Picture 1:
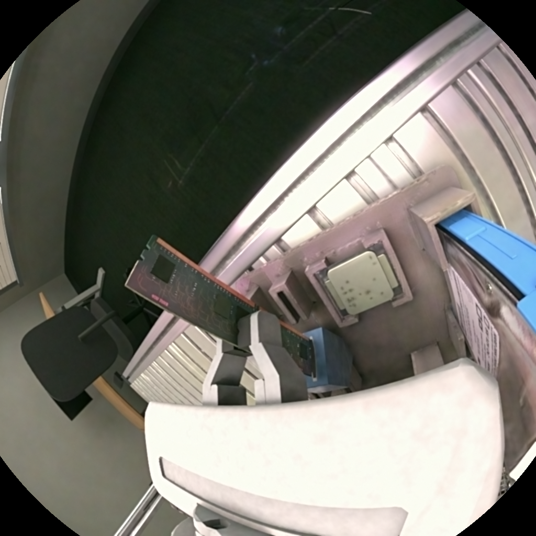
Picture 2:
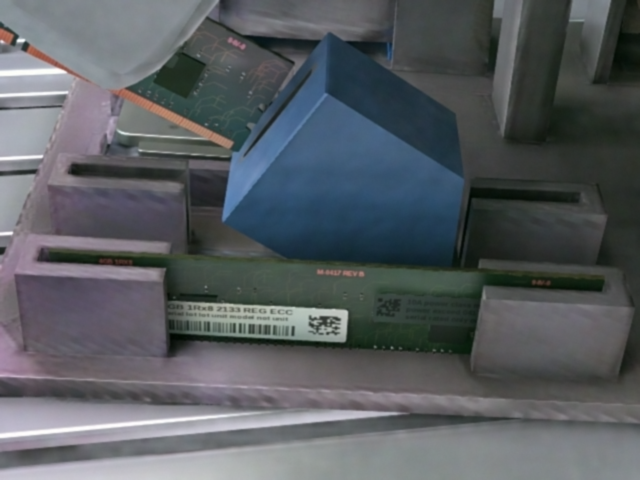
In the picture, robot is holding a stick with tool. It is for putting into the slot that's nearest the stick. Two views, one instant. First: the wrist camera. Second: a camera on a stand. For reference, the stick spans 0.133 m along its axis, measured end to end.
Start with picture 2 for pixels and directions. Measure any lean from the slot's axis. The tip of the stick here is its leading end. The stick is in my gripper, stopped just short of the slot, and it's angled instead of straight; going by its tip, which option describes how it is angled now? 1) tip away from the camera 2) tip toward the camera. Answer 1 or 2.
2
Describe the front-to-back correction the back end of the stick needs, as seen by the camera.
Leaning toward the camera
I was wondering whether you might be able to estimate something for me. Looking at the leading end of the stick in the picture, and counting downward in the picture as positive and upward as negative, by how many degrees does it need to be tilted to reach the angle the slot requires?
+5°
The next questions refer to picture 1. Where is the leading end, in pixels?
[310, 357]
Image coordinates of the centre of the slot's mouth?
[312, 358]
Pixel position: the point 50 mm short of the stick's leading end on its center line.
[266, 335]
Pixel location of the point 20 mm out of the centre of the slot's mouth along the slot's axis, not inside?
[298, 353]
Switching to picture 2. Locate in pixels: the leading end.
[265, 109]
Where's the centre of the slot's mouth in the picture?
[276, 115]
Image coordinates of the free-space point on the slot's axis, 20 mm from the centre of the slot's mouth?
[210, 74]
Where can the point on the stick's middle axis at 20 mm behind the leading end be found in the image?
[195, 73]
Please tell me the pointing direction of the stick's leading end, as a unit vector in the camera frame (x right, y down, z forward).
[0.87, 0.41, 0.29]
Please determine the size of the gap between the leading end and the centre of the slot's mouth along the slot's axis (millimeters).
3 mm
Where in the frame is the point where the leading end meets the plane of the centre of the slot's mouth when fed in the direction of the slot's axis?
[276, 115]
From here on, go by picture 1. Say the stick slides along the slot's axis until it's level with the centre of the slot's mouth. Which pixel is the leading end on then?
[312, 358]
